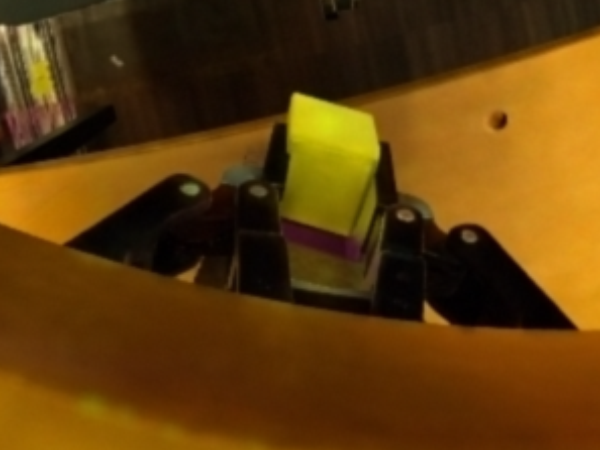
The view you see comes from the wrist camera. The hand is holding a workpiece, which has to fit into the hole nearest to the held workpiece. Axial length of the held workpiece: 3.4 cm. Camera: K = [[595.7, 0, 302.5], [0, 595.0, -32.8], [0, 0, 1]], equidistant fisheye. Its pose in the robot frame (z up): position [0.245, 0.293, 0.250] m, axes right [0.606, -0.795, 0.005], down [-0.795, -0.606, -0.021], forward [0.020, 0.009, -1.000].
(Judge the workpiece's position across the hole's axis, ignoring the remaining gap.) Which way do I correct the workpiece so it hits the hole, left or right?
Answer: right
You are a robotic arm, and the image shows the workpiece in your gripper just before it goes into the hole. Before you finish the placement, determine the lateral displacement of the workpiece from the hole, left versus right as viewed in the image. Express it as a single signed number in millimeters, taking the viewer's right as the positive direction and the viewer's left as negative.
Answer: -3.6 mm
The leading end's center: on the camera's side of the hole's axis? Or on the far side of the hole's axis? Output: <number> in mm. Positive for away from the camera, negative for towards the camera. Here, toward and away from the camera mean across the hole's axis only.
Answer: 3.6
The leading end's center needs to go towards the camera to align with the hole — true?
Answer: Yes
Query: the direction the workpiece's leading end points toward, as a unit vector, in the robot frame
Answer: [-0.85, -0.40, -0.35]
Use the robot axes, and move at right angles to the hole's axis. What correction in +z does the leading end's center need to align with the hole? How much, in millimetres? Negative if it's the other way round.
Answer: 3.8
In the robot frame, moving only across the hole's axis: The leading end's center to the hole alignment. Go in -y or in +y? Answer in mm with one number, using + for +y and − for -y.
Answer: -3.4
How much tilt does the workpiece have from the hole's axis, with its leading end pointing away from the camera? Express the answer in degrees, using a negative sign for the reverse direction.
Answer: 0
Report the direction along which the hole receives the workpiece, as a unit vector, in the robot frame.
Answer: [-0.85, -0.40, -0.35]
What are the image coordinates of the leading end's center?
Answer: [312, 201]
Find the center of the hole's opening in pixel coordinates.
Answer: [316, 220]
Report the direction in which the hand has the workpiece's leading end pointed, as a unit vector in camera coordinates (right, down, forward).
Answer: [-0.20, 0.92, 0.33]
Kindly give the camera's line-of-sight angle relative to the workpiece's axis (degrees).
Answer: 49°
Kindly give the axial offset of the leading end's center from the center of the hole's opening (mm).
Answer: 5.3 mm
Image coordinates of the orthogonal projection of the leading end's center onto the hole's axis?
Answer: [320, 209]
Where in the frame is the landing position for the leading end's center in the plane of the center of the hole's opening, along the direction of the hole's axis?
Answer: [309, 211]
